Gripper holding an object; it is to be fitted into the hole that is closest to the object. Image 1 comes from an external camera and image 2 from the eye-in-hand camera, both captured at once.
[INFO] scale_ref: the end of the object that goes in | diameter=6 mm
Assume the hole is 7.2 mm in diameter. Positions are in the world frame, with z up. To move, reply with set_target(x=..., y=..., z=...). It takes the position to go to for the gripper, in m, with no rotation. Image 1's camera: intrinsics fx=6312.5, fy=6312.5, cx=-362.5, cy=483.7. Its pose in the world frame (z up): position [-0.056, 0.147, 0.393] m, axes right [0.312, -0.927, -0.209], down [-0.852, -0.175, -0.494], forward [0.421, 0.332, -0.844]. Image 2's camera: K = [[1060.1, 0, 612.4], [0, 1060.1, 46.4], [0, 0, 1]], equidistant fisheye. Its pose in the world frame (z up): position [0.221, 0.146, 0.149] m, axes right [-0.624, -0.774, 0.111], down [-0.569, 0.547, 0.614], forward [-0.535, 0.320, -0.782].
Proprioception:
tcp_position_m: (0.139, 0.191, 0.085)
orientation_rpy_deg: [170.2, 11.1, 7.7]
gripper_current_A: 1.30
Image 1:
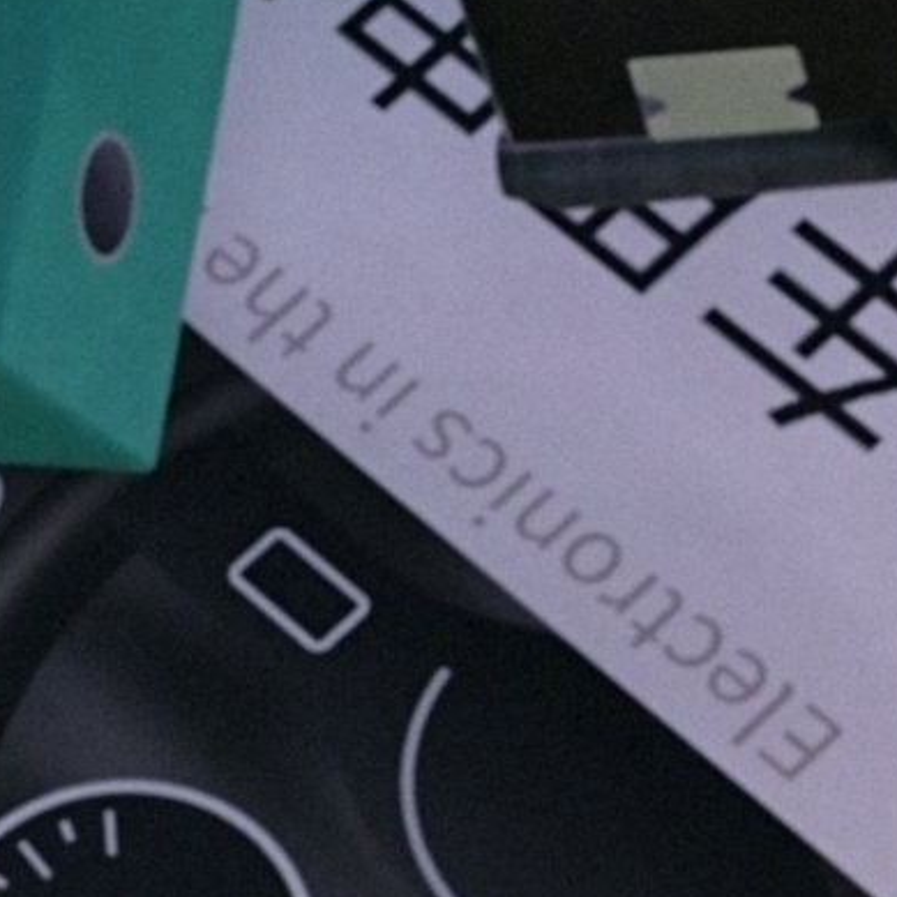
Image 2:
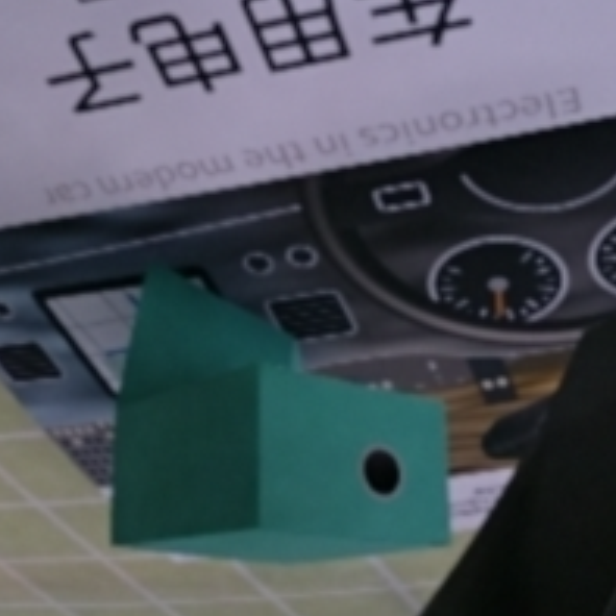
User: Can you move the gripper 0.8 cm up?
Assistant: set_target(x=0.139, y=0.191, z=0.093)
